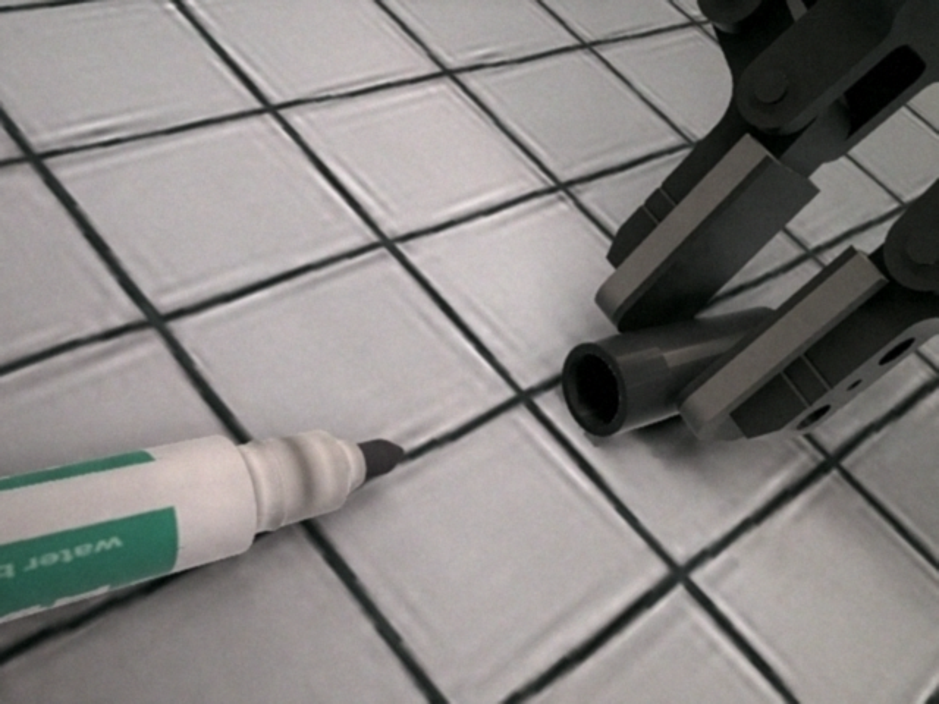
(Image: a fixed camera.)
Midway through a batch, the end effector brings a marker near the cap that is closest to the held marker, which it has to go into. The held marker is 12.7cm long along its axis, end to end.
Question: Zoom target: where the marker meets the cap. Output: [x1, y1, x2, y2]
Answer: [140, 100, 670, 630]
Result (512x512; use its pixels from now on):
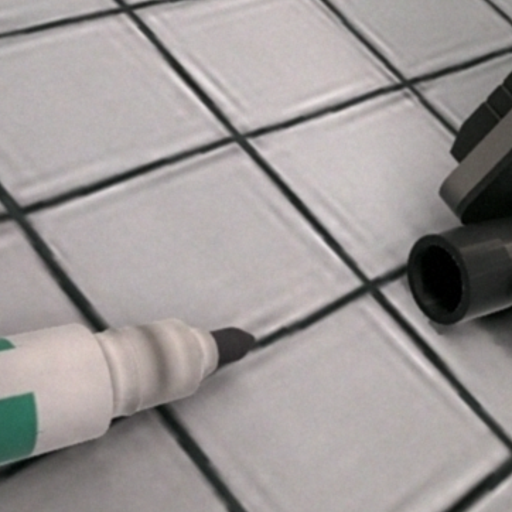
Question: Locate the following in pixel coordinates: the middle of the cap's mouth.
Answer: (437, 280)
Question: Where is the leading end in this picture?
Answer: (253, 339)
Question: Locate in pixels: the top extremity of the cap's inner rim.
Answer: (427, 245)
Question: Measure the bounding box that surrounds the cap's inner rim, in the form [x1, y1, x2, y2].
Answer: [412, 244, 462, 315]
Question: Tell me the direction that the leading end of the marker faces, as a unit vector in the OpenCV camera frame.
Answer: [0.78, -0.14, 0.61]
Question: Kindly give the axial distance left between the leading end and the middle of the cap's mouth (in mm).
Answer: 40 mm
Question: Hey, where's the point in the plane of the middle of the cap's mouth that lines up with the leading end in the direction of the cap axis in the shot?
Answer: (455, 282)
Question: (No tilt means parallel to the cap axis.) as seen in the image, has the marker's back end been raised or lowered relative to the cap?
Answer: it's been raised.
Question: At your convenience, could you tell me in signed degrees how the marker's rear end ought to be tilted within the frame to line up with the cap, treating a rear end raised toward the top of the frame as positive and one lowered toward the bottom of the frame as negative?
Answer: -2°
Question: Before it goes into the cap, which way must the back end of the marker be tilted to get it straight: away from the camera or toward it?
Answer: The back end must be tilted 3° away from the camera.
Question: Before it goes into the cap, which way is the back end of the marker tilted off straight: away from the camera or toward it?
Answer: The back end is tilted 3° toward the camera.
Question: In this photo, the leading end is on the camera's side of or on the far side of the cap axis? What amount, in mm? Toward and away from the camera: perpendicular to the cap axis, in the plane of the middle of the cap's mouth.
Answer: camera's side, 4 mm
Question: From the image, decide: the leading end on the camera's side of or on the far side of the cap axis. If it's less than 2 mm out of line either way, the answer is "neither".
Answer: camera's side
